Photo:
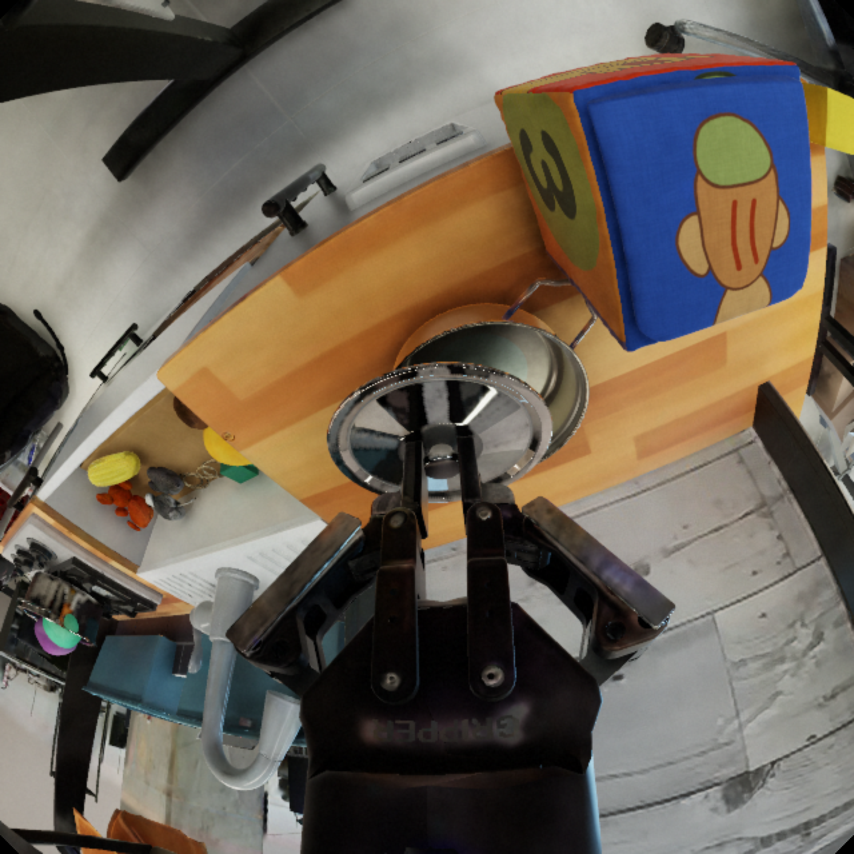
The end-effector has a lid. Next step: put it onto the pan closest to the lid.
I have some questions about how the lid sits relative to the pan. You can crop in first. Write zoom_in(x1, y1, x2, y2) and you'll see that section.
zoom_in(180, 210, 670, 700)
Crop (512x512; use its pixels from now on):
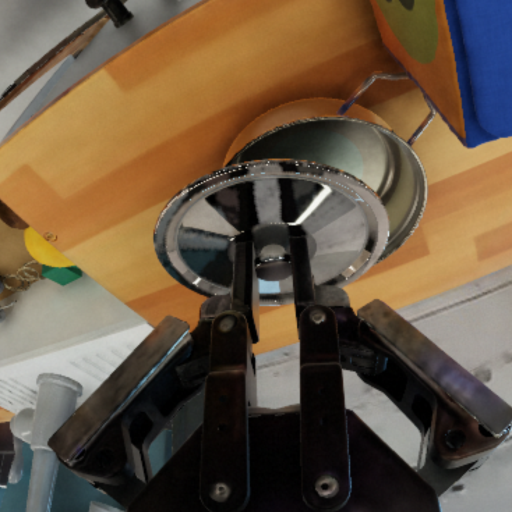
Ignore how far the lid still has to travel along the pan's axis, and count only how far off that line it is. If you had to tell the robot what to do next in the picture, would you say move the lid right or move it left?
I'd say move it right.
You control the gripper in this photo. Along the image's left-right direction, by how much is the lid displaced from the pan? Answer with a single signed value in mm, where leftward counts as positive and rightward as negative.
+22.9 mm
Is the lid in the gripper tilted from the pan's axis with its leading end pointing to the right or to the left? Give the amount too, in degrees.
right, 1°
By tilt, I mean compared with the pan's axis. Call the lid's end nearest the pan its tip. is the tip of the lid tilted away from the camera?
no
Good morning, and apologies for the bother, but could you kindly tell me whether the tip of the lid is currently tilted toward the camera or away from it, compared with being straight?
Toward
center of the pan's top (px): x=321, y=213
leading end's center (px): x=272, y=243
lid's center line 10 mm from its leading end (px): x=274, y=263
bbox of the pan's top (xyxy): [210, 115, 428, 282]
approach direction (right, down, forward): [-0.04, -0.70, 0.71]
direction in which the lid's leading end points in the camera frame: [-0.04, -0.78, 0.63]
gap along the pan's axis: 15.0 mm
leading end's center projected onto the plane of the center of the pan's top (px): x=270, y=219
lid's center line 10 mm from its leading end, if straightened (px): x=274, y=261
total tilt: 6°
